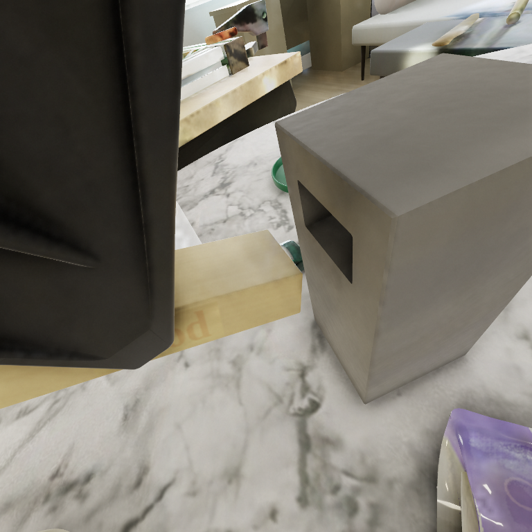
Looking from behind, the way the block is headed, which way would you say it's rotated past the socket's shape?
Counterclockwise.
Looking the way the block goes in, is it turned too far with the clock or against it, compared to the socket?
Against it
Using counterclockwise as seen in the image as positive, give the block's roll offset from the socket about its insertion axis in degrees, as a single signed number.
6.8
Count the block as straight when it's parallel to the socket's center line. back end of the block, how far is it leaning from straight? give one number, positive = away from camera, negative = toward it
-11.5°
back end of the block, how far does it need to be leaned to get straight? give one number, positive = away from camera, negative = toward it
+11.5°
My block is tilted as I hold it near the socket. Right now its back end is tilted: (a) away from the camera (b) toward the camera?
b
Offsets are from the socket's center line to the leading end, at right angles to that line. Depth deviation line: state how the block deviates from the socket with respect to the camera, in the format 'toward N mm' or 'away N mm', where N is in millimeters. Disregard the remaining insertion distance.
away 8.4 mm
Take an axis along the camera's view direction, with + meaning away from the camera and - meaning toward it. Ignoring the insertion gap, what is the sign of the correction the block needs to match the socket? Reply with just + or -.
-
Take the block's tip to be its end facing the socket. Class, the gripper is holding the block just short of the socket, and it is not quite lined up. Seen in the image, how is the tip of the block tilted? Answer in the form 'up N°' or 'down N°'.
down 9.1°
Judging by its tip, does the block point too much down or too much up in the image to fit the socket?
down
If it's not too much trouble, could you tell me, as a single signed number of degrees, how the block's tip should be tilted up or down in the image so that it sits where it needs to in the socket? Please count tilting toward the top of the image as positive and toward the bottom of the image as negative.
+9.1°
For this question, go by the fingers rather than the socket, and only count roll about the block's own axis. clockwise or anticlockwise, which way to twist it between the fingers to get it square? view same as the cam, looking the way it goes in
clockwise
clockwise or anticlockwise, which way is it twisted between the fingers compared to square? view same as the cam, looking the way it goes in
anticlockwise
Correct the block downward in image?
No
